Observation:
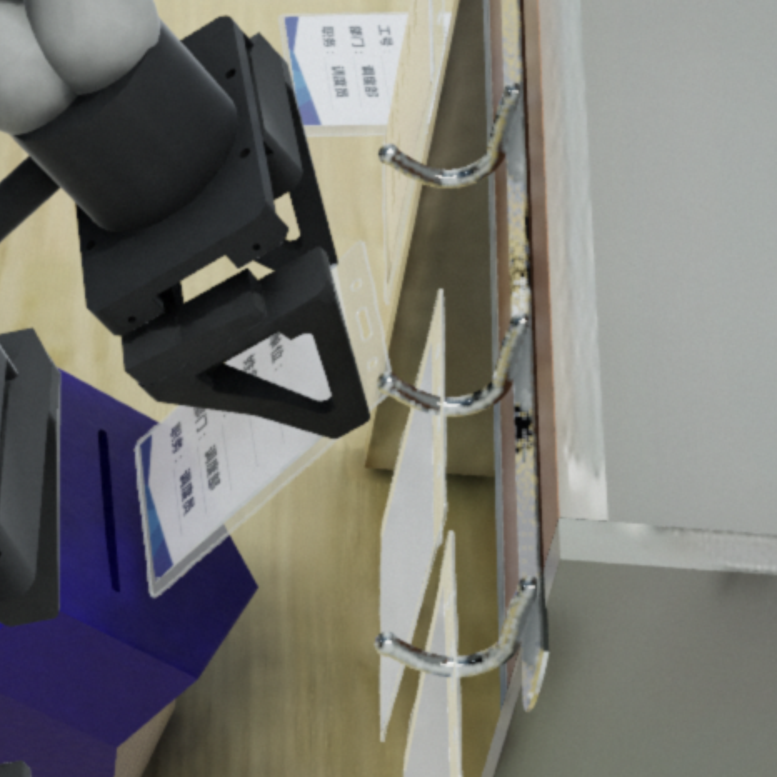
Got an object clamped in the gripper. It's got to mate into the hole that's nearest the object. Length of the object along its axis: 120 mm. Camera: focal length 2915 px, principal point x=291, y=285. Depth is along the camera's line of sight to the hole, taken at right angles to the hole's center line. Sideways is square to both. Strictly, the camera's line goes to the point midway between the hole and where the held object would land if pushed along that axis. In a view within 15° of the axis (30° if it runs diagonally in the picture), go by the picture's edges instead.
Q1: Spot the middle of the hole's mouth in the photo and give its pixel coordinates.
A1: x=108, y=507

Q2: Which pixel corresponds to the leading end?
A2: x=141, y=521

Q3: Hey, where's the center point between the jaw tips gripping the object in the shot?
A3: x=336, y=348

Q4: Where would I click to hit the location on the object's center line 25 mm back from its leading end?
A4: x=189, y=479

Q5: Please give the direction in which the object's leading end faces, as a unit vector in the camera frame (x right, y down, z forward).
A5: [-0.67, 0.60, 0.43]

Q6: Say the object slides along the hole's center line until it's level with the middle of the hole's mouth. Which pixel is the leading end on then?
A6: x=115, y=544

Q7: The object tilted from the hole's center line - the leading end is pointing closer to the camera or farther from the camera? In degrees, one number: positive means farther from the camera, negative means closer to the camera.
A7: -1

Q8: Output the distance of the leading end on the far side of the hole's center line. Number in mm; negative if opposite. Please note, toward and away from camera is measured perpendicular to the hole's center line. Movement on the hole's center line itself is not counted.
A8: -13

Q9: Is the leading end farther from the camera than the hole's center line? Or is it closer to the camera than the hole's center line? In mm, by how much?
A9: 13 mm closer

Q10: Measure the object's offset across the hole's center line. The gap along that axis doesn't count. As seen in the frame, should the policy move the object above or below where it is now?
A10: Above

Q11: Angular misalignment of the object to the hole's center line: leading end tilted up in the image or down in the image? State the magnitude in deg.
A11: 1° up

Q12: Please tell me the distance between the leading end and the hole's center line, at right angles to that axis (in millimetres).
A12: 17
